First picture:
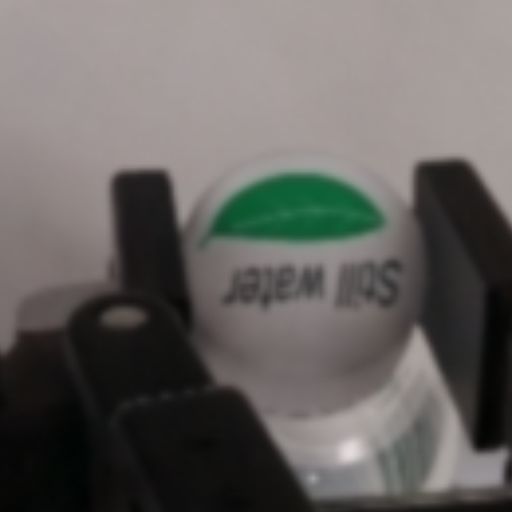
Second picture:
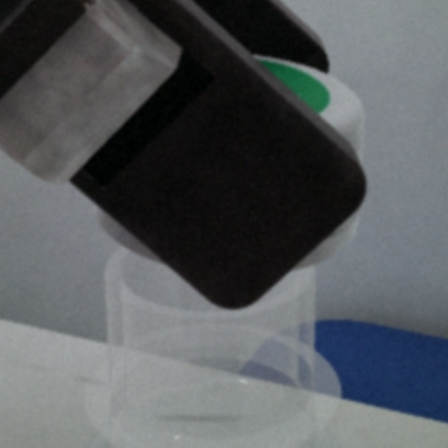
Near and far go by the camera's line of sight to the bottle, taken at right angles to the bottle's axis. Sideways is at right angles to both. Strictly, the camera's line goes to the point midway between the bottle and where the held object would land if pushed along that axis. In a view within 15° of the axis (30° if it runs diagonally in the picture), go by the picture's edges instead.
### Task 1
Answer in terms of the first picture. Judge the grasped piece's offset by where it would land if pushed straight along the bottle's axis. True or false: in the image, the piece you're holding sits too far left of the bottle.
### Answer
True

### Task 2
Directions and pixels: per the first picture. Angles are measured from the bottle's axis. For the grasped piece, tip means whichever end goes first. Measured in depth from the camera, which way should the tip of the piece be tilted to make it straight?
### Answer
Away from the camera
